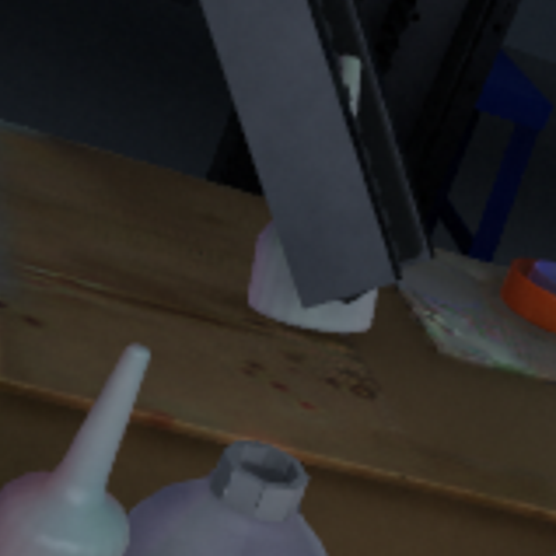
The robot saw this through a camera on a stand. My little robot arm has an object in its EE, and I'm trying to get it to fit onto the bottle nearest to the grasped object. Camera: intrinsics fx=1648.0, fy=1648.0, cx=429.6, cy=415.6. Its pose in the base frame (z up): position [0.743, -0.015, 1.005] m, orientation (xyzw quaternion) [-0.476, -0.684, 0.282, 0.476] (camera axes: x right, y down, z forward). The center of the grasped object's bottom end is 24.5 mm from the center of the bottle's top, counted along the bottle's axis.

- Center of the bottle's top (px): (267, 464)
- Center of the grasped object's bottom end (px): (309, 317)
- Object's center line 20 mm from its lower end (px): (333, 171)
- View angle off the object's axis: 72°
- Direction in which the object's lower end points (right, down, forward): [-0.18, 0.92, 0.36]
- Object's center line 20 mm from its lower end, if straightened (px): (364, 183)
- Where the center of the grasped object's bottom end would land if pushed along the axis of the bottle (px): (246, 470)
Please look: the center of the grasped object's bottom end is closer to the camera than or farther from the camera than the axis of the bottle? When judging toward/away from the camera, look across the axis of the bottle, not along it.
Closer
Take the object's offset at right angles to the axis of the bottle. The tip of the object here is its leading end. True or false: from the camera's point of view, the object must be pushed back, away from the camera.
True
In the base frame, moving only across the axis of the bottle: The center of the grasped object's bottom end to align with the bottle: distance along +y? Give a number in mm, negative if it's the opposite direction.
2.2
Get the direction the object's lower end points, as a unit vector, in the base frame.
[0.04, 0.21, -0.98]
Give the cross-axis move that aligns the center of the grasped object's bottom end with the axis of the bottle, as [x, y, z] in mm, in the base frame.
[-4.3, 2.2, 0.0]
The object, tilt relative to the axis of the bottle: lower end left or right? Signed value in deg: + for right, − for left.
12
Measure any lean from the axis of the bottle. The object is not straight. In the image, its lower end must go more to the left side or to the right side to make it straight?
left
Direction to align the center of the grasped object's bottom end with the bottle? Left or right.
Right
